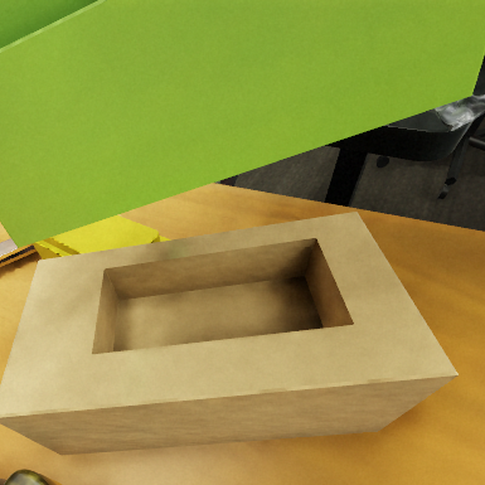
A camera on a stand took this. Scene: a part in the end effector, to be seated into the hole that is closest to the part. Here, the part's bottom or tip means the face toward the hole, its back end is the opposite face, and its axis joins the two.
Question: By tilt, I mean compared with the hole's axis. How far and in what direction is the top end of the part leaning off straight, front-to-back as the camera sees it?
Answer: 13.6° away from the camera
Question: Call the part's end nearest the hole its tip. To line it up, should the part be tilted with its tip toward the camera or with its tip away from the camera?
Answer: Tilt it 13.6° with its tip away from the camera.
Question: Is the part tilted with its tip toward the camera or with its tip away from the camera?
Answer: It's tilted 13.6° with its tip toward the camera.
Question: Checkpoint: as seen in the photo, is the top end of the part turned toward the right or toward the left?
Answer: left
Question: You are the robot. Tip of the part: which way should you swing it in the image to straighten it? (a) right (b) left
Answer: b
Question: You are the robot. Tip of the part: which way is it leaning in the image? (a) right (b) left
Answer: a
